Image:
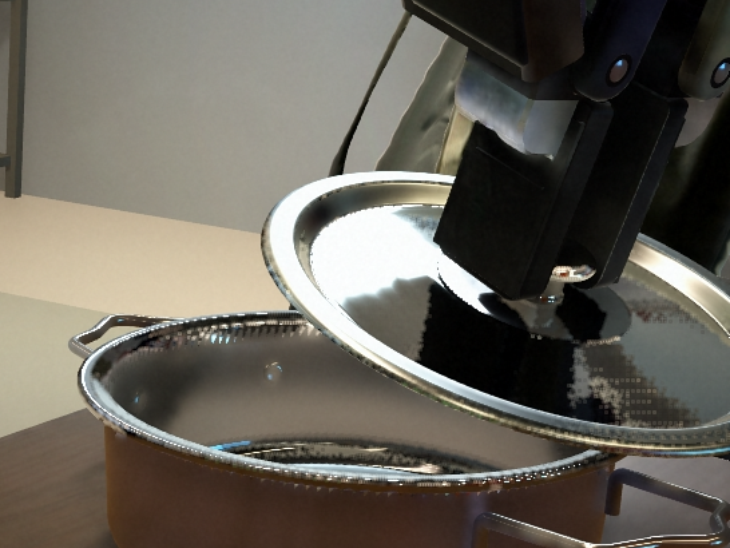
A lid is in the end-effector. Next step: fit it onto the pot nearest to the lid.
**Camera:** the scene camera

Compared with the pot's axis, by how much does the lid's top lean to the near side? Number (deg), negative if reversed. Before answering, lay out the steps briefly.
If it were straight, the lid would be seen about 76° from end-on
It's seen about 66° from end-on
Its top leans 76 - 66 = 10° to the near side, so its bottom points to the far side
=> +10

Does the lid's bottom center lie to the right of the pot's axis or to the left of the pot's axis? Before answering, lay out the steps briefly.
Bottom at (527, 309), pot at (363, 382)
Gap along the axis ≈ 12.6 mm
Pushed straight on, it lands at (521, 376)
Its miss has a component of 157.0 px right
Scale that way ≈ 5.63 px/mm
Offset = 157.0 / 5.63 = 27.9 mm
=> right

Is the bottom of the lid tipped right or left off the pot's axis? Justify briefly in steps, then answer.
Bottom at (527, 309)
10 mm back along its center line: (544, 260)
If it were straight, that would be at (532, 255)
The difference has a component of 11.5 px right
At about 5.67 px/mm, that's 11.5 / 5.67 = 2.0 mm
Its top leans asin(2.0 / 10) = 12° that way, so its bottom points left
=> left

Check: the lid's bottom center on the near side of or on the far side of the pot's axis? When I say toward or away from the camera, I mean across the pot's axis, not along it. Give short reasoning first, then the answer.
Bottom at (527, 309), pot at (363, 382)
Gap along the axis ≈ 12.6 mm
Pushed straight on, it lands at (521, 376)
Its miss has a component of 19.9 px to the far side
Scale that way ≈ 1.59 px/mm
Offset = 19.9 / 1.59 = 12.5 mm
=> far side
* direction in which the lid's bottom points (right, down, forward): [-0.24, 0.88, 0.42]
